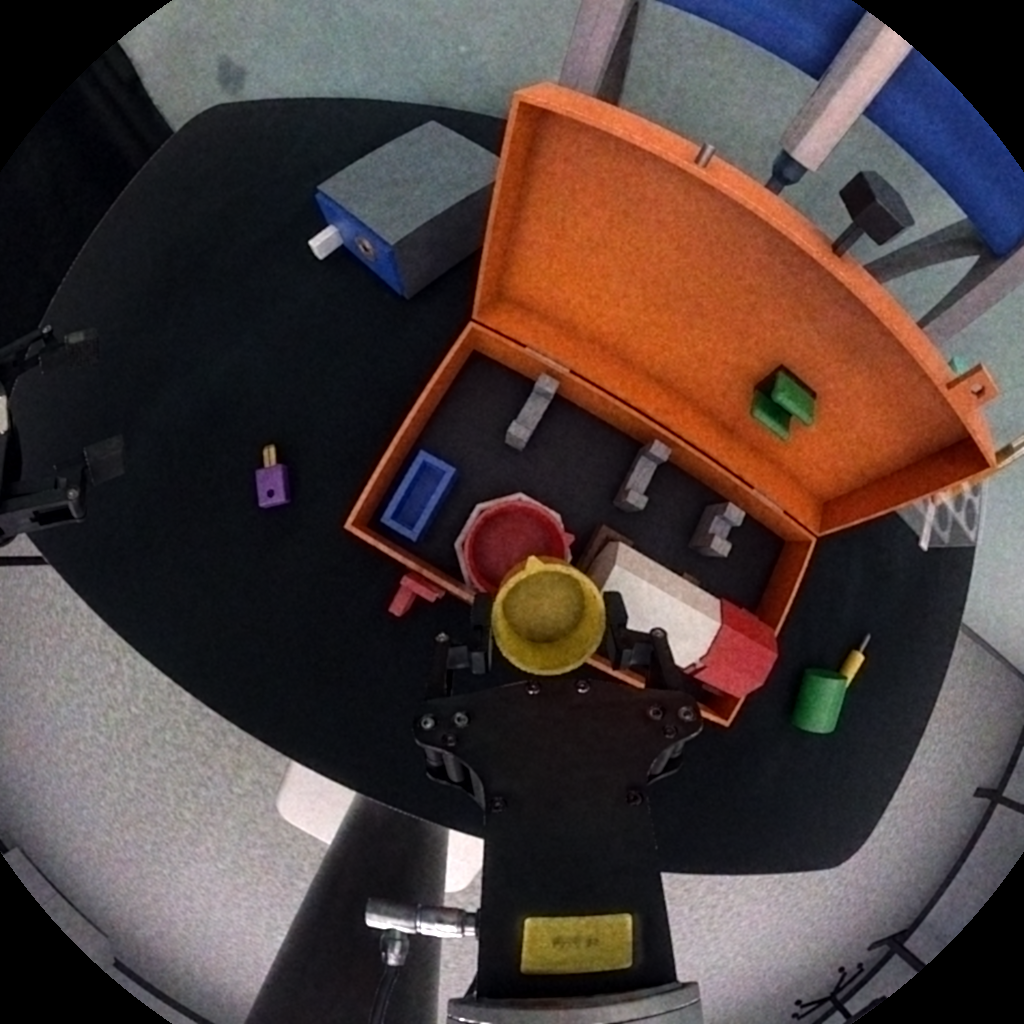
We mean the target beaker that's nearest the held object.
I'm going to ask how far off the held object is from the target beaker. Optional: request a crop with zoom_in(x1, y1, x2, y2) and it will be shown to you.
zoom_in(370, 410, 720, 760)
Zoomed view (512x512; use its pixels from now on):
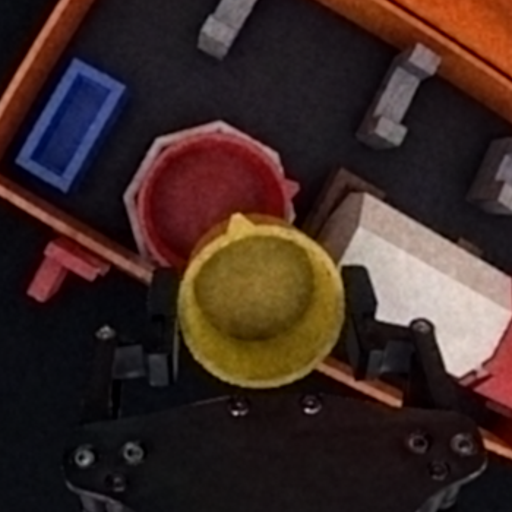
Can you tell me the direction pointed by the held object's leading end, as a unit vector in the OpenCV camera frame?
[0.02, 0.03, 1.00]
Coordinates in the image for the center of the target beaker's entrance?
(214, 208)
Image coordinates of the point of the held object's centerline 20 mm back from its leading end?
(257, 292)
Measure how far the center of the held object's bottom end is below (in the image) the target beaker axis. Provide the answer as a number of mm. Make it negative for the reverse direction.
25.5
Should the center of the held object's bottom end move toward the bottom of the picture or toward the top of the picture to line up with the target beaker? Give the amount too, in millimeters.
25.5 mm up
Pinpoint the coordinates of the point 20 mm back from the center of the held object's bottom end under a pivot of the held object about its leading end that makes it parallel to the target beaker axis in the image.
(261, 290)
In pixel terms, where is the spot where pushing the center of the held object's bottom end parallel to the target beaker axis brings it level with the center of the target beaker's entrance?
(250, 278)
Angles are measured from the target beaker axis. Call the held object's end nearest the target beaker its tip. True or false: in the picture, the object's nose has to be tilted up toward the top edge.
False
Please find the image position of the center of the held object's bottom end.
(253, 281)
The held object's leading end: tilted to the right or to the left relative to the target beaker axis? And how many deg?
4° right
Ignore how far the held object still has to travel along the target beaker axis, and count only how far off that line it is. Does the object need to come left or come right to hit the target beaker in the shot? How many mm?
Left, 13.2 mm
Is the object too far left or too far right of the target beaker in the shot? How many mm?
Right, 13.2 mm
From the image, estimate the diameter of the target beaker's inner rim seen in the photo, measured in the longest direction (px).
140
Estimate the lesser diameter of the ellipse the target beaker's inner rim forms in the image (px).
137
